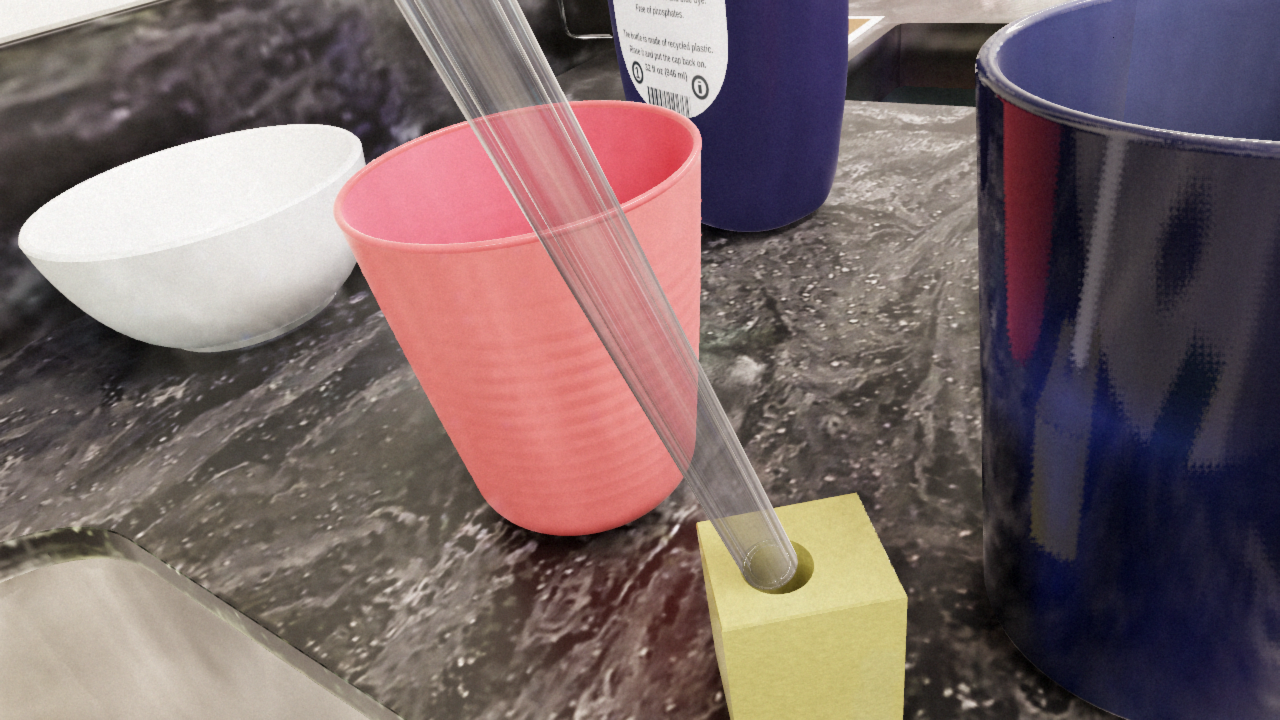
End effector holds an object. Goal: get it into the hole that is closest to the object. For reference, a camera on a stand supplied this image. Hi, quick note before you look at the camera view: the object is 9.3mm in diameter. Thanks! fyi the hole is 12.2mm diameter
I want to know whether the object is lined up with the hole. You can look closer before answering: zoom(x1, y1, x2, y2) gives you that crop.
zoom(600, 370, 920, 690)
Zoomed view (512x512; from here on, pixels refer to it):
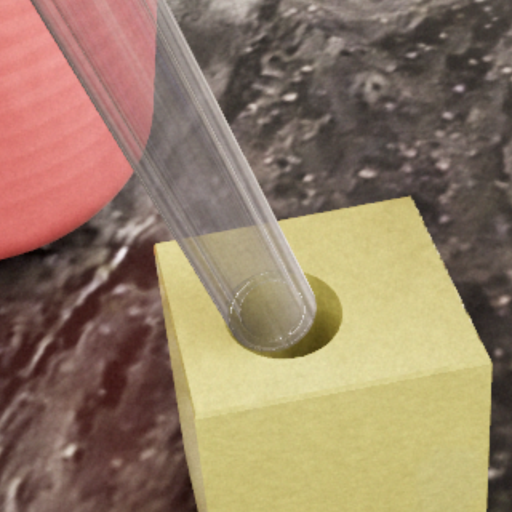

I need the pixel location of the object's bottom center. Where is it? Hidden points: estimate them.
[271, 310]

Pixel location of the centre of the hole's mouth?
[282, 312]

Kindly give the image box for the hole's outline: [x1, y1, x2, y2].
[223, 269, 342, 358]

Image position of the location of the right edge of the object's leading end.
[316, 303]

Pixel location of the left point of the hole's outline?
[223, 315]

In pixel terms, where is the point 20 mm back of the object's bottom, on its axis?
[212, 204]

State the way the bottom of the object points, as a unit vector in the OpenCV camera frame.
[0.37, 0.65, 0.66]

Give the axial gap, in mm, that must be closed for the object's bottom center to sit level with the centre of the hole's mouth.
1.5 mm

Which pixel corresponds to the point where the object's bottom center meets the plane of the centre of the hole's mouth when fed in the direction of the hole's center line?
[272, 320]

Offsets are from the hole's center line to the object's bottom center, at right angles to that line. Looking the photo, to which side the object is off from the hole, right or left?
Left

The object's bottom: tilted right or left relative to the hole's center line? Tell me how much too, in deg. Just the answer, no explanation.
Right, 13°

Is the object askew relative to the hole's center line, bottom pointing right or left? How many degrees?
Right, 13°

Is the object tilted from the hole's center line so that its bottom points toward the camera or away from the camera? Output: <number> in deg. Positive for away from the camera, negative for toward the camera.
12

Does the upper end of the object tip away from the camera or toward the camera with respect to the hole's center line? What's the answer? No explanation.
Toward

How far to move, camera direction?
1.0 mm away from the camera.

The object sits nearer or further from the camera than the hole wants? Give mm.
Nearer, 1.0 mm.
